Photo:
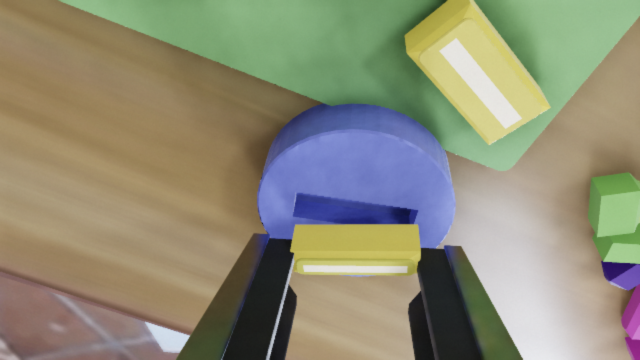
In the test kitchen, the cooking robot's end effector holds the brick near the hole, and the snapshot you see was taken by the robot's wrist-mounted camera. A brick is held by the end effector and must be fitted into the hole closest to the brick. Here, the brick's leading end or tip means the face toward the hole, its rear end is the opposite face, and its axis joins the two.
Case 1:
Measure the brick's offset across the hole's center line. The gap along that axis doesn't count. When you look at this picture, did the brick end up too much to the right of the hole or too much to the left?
right

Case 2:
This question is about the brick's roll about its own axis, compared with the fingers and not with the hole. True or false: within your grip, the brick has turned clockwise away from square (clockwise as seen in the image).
False

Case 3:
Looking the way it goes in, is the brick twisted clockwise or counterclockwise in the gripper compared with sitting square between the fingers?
It's twisted counterclockwise in the gripper.

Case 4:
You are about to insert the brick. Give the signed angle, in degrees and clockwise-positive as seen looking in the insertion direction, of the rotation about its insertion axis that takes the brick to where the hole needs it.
+11.8°

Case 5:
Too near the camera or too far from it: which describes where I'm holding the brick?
Too far from it.

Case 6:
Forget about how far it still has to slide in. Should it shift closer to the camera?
Yes

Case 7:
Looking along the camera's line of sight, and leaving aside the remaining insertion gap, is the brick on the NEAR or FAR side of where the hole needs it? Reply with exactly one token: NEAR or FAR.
FAR
